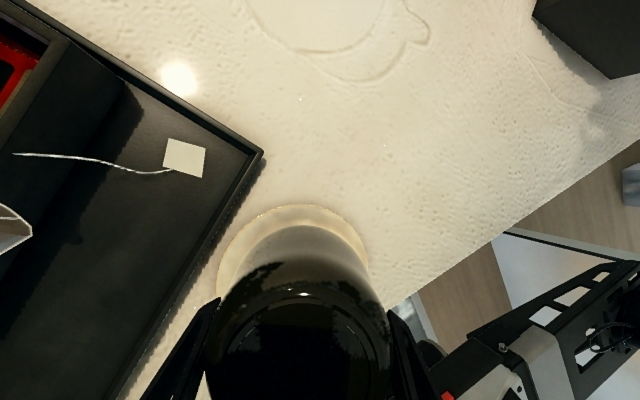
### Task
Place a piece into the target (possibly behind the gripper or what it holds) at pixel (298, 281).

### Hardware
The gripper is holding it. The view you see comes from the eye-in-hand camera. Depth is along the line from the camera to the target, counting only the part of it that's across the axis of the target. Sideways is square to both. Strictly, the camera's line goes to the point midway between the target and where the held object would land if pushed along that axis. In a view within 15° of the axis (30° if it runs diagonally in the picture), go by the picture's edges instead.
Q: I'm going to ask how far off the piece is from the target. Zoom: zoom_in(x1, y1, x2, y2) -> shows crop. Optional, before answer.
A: zoom_in(180, 90, 490, 400)
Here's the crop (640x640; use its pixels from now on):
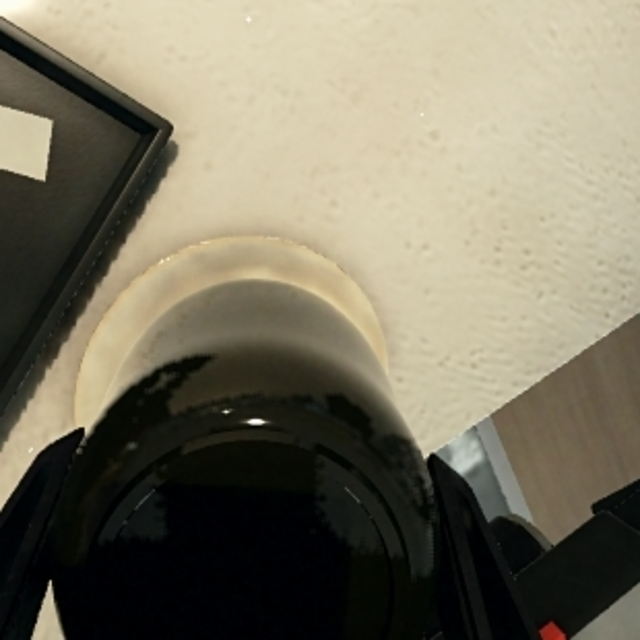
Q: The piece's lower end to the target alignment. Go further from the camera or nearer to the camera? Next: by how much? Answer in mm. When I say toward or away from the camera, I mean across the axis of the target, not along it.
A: 1.4 mm further
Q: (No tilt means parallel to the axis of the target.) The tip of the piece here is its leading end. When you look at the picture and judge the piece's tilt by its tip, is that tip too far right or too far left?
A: The tip is too far right.
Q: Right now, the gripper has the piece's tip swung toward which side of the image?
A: Right
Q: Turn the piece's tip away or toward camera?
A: toward
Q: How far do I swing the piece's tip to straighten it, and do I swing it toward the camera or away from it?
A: 11°, toward the camera
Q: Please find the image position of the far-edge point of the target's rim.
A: (306, 508)
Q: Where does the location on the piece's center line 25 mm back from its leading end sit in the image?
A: (251, 438)
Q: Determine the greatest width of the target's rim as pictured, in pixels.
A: 309
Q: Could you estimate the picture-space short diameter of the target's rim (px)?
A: 274
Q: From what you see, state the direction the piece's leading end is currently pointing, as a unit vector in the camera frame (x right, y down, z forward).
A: [-0.06, -0.03, 1.00]
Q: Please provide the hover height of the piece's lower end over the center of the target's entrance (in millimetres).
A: 14.3
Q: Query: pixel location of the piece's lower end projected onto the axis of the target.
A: (253, 411)
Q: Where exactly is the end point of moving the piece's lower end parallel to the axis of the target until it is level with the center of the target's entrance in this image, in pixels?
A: (243, 391)
